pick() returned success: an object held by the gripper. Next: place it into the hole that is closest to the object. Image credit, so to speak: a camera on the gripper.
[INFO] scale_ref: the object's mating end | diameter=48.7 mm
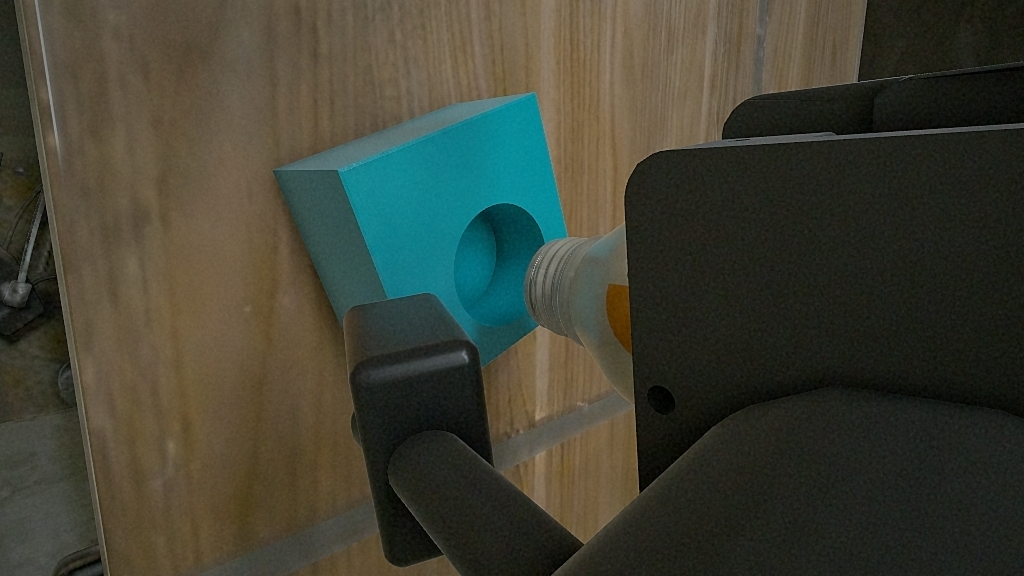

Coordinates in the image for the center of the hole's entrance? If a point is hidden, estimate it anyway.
[503, 265]
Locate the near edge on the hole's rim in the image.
[454, 256]
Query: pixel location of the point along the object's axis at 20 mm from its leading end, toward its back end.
[598, 292]
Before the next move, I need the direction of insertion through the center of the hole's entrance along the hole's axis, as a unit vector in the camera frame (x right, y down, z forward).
[-0.68, -0.15, 0.72]
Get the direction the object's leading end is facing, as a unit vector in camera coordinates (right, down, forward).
[-0.65, -0.14, 0.74]
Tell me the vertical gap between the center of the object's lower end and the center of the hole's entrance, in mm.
33.5
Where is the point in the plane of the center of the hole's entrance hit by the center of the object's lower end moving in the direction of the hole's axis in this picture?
[495, 272]
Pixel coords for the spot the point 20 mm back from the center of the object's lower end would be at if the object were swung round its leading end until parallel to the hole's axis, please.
[600, 292]
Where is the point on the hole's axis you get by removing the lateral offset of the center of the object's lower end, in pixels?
[564, 276]
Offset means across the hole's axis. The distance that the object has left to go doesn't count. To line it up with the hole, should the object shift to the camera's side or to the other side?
the other side
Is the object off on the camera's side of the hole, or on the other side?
the camera's side
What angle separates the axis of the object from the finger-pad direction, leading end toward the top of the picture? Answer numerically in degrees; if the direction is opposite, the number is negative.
0
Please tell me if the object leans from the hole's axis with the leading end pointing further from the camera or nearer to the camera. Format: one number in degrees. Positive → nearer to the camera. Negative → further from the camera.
-2
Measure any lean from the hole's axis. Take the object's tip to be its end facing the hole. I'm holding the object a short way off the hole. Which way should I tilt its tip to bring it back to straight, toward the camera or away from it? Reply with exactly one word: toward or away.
toward
